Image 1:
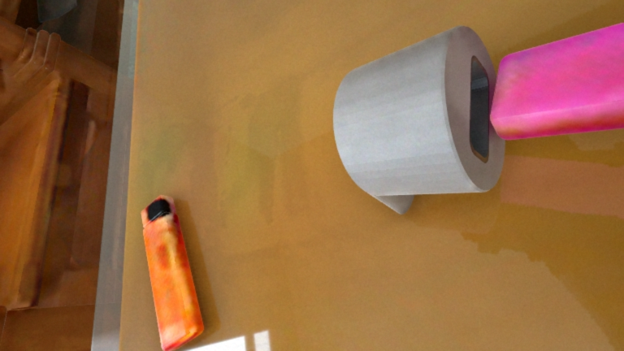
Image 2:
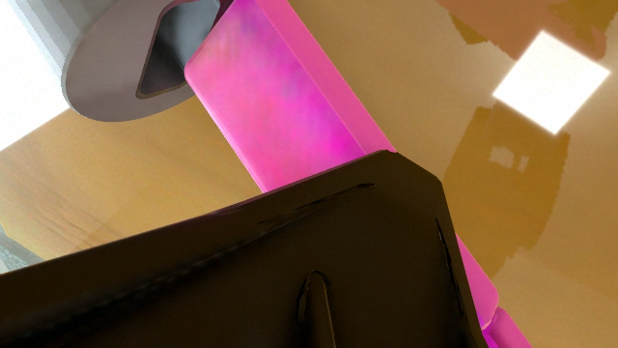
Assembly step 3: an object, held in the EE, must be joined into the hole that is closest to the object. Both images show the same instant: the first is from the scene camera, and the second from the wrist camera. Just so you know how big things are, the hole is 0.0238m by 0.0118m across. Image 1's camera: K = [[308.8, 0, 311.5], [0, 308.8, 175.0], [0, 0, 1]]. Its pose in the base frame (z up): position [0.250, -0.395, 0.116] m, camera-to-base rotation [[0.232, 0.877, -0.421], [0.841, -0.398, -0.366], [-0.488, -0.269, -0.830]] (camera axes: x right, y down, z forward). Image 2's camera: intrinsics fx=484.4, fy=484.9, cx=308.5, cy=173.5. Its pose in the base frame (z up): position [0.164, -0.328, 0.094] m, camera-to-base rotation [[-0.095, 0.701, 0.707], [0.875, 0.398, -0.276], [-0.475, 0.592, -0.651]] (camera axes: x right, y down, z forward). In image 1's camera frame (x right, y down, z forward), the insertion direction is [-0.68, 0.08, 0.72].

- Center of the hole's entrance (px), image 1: (480, 109)
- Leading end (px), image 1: (497, 98)
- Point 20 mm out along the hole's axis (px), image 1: (585, 86)
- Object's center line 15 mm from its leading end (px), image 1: (570, 84)
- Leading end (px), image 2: (225, 28)
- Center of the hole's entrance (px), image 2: (178, 50)
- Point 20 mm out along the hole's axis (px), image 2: (241, 136)
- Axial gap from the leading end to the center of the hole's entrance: 1.9 mm
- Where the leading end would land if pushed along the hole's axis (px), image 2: (219, 20)
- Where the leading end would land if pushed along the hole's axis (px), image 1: (489, 100)
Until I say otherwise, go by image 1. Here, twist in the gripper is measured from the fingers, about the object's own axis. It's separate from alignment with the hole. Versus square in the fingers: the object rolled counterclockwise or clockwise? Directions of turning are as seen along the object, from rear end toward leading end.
Clockwise
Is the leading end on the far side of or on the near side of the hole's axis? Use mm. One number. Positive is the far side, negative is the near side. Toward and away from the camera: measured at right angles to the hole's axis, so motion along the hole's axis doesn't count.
9.0
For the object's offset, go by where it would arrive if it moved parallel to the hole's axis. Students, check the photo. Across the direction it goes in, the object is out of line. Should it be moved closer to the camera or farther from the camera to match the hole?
Closer
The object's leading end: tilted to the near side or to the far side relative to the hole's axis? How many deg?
1.1° to the far side
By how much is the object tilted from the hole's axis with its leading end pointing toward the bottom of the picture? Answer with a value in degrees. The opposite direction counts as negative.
-2.4
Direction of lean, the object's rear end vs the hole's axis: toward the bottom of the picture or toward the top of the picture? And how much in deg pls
2.4° down
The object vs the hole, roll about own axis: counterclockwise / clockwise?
Clockwise
